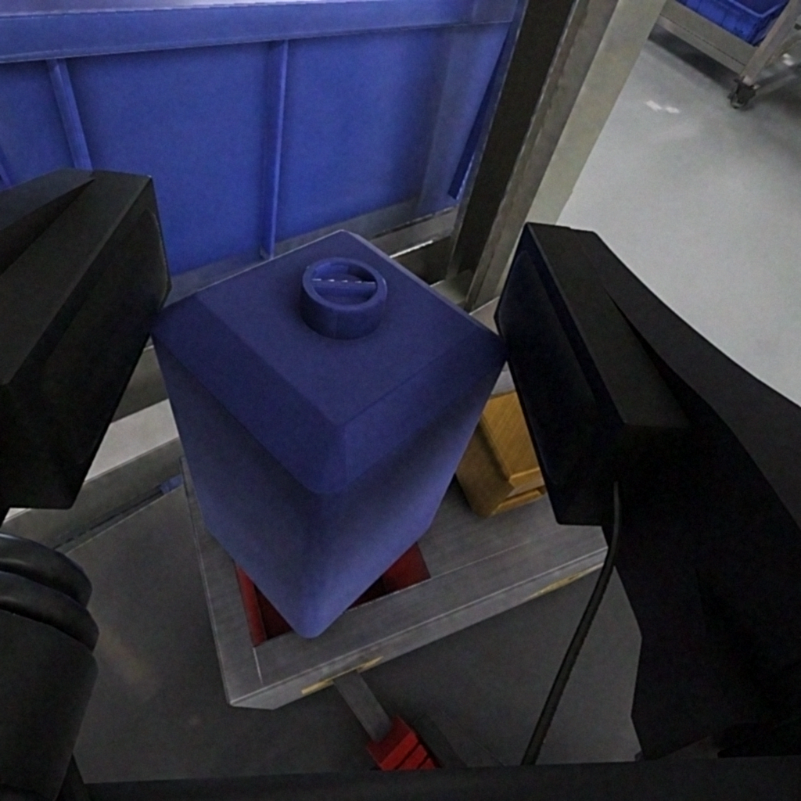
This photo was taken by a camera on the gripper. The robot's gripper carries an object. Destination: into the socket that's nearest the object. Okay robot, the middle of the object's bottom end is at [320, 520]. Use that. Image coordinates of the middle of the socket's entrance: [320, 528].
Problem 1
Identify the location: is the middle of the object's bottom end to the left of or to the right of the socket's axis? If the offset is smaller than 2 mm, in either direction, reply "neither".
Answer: neither
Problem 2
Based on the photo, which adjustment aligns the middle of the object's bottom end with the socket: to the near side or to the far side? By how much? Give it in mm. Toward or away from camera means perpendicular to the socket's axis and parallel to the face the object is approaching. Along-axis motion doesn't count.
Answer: Far side, 0.1 mm
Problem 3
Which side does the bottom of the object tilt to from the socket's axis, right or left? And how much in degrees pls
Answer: Left, 1°
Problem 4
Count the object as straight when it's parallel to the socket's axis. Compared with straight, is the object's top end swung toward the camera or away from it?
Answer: The top end is swung away from the camera.
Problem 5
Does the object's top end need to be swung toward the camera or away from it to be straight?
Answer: The top end needs to be swung toward the camera.
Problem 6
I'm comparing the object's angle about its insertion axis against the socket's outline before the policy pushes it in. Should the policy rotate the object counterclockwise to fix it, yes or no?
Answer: No.
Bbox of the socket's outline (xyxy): [214, 434, 430, 646]
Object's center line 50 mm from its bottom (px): [332, 401]
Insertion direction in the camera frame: [-0.15, 0.51, 0.85]
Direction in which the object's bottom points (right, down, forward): [-0.16, 0.62, 0.76]
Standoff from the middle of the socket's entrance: 7.2 mm
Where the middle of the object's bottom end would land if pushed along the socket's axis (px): [319, 528]
